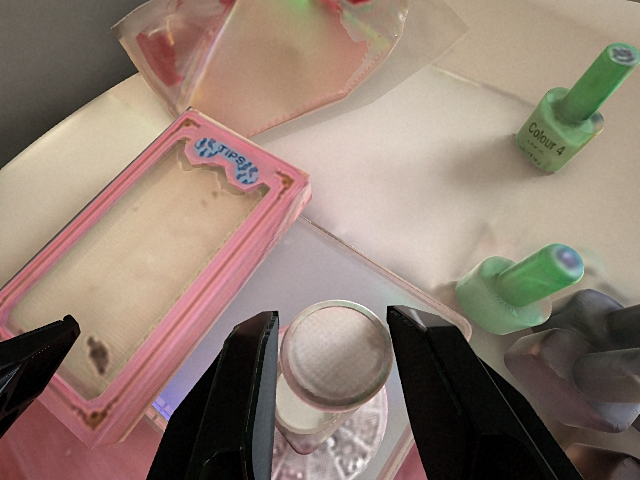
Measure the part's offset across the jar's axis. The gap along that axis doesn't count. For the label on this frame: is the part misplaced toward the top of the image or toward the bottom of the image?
Top

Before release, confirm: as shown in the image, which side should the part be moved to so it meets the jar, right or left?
Left

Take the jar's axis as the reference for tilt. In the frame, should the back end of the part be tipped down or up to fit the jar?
down

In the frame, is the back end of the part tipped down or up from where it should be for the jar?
up

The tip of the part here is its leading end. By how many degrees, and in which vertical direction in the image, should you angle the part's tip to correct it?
11° up
